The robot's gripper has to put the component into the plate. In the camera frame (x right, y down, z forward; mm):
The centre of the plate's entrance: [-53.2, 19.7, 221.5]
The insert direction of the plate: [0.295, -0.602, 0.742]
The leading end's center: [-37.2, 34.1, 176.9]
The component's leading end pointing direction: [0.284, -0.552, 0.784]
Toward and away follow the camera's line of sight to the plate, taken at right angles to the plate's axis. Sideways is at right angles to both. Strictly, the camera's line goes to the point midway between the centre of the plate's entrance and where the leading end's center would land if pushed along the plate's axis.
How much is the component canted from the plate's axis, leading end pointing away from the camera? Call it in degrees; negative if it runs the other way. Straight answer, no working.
+4
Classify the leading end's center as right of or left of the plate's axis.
right
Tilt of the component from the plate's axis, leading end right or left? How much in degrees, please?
right, 1°
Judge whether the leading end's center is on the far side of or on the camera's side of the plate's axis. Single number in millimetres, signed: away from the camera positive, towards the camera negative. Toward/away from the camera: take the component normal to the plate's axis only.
-29
